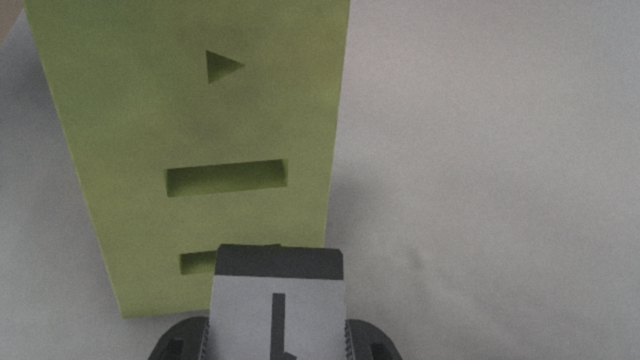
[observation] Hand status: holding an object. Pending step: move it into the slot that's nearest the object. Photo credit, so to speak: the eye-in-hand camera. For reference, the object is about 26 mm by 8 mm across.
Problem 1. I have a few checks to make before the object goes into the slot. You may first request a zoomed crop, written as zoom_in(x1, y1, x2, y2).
zoom_in(100, 50, 410, 360)
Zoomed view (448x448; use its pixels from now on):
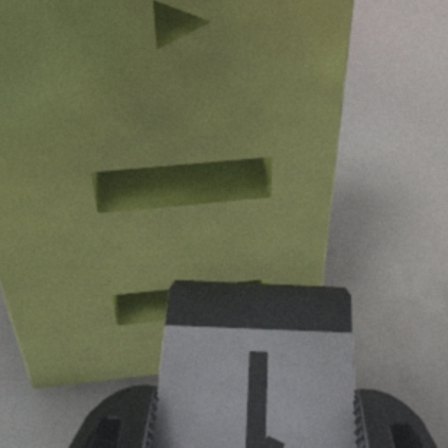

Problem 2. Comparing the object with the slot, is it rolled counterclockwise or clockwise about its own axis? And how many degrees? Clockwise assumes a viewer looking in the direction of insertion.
clockwise, 2°

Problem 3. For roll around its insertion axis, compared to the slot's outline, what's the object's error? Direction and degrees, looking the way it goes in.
Clockwise 2°

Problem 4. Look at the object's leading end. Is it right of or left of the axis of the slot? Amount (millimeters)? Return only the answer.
right, 9 mm

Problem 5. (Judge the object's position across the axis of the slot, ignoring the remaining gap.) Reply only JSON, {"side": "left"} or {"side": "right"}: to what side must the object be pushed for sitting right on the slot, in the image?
{"side": "left"}

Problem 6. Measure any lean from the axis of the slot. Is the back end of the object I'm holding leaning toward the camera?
Yes.

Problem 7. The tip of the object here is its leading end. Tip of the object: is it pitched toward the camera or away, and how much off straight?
Away, 7°
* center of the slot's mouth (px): [184, 185]
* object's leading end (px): [259, 297]
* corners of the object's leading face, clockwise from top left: [171, 276], [349, 284], [344, 317], [171, 310]
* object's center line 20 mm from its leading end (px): [255, 413]
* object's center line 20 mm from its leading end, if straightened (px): [279, 420]
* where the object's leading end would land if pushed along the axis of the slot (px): [241, 179]
